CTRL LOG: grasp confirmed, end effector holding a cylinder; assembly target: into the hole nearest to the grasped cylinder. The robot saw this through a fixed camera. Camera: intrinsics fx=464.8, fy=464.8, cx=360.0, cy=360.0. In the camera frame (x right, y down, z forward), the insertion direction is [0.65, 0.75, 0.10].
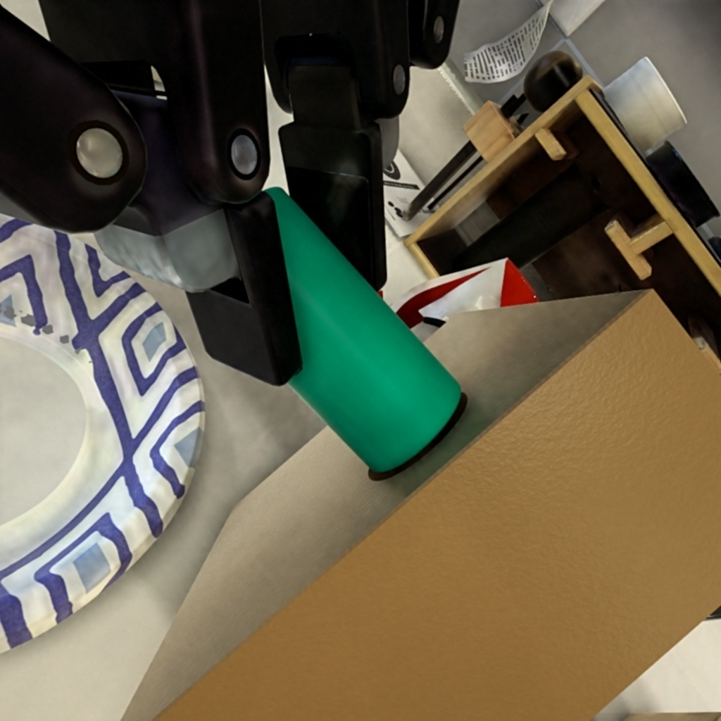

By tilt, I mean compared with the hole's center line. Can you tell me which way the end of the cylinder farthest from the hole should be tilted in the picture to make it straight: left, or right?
Right

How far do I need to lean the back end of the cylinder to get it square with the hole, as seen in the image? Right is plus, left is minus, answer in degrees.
3°

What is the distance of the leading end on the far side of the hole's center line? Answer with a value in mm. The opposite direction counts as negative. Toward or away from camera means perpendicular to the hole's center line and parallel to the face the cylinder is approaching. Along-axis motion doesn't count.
-1.9

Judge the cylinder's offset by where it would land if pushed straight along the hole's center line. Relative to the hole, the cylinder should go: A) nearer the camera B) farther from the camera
B

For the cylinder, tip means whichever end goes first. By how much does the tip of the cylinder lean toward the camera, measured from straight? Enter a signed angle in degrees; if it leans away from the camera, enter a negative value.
-3°

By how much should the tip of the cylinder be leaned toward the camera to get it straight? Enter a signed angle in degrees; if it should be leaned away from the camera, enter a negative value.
3°
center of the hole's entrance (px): (416, 434)
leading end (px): (414, 425)
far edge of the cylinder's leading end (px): (402, 412)
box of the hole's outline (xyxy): [368, 392, 467, 480]
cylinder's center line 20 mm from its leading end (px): (358, 367)
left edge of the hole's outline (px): (367, 476)
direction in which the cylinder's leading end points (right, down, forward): [0.69, 0.71, 0.15]
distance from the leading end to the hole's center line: 2.2 mm
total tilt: 4°
